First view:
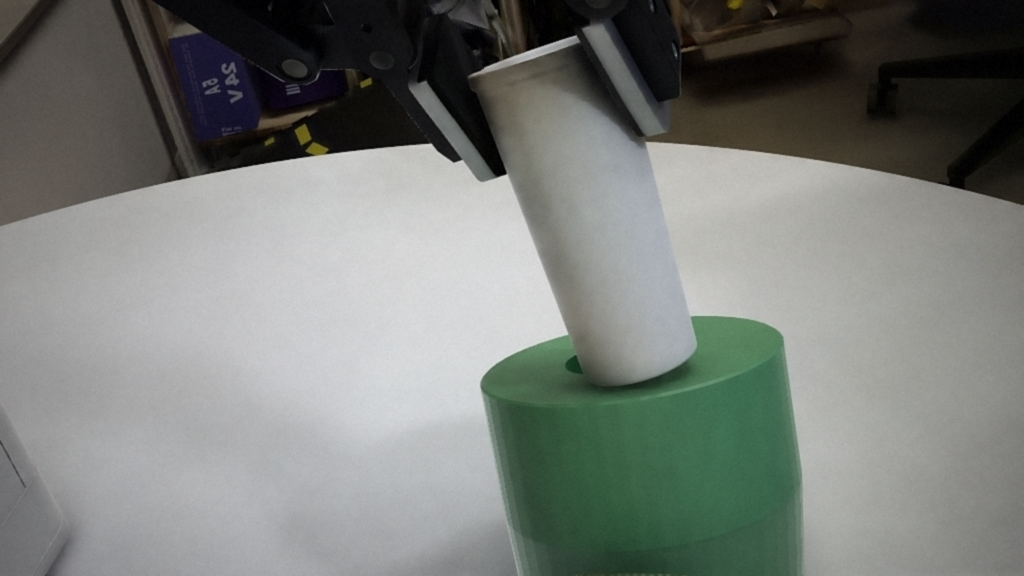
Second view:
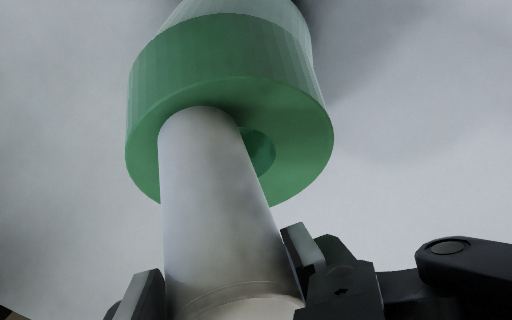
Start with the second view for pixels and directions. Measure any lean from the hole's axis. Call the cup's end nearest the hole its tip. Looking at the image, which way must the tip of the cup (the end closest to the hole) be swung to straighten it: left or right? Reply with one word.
right
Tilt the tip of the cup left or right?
Right
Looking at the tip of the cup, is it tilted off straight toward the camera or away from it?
Away
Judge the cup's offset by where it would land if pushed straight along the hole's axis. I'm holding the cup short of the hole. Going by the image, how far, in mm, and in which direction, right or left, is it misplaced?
11 mm, left
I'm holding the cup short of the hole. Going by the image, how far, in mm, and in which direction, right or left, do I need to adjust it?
11 mm, right
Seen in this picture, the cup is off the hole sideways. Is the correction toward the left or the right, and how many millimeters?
Toward the right, 11 mm
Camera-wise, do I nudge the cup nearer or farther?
farther
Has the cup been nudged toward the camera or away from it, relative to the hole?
Toward it
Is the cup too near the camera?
Yes
